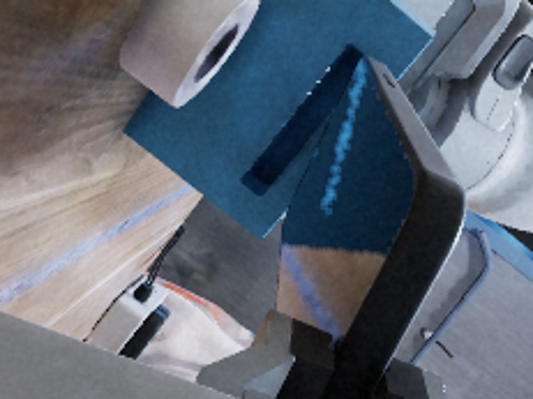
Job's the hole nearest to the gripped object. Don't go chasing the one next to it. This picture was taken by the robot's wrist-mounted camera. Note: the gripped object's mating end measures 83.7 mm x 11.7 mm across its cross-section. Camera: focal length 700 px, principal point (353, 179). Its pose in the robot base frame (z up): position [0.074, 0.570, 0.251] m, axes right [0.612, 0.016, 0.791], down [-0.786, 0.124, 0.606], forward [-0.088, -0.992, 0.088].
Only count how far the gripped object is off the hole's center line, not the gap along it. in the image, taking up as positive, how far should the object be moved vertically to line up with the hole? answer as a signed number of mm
+4.0 mm
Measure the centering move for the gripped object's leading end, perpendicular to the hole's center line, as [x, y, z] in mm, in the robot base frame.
[-6.1, -1.9, -15.2]
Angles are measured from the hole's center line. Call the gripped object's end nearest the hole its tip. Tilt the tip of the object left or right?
Right
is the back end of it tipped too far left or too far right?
right
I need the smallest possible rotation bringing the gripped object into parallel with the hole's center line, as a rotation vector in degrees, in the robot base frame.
[-9, -3, 9]
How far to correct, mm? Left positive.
16.0 mm
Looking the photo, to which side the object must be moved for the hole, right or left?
Left
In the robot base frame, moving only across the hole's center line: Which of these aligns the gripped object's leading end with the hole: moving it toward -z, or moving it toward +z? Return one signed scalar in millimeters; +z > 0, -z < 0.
-15.2
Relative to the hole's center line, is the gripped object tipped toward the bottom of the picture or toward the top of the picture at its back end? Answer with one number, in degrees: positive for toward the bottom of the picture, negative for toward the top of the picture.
-1.7
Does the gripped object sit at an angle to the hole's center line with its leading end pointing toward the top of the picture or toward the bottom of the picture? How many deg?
Down, 1.7°
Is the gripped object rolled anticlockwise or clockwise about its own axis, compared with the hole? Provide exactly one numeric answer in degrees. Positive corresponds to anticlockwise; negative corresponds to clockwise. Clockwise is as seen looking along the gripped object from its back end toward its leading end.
13.1
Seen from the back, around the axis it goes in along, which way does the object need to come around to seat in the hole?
Clockwise
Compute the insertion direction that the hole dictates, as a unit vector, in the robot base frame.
[0.29, -0.96, 0.00]
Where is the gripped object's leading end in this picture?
(331, 144)
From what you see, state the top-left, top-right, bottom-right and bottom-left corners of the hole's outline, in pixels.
(349, 42), (373, 62), (261, 198), (238, 180)
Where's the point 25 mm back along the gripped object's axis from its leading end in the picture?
(334, 161)
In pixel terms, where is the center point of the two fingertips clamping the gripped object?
(339, 363)
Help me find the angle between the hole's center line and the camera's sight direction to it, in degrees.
21.0°
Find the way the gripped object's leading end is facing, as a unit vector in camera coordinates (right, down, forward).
[-0.06, -0.32, 0.94]
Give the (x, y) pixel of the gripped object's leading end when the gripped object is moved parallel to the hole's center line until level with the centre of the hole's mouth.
(337, 134)
